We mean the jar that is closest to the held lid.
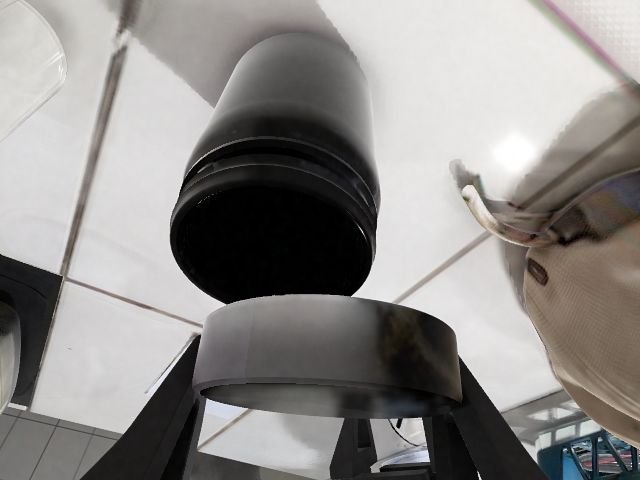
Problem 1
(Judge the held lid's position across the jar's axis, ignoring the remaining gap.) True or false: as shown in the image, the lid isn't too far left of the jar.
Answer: True

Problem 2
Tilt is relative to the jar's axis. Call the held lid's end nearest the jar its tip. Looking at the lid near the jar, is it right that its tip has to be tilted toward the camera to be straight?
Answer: No

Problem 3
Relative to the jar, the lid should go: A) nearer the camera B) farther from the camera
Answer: A

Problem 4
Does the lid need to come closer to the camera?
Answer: Yes.
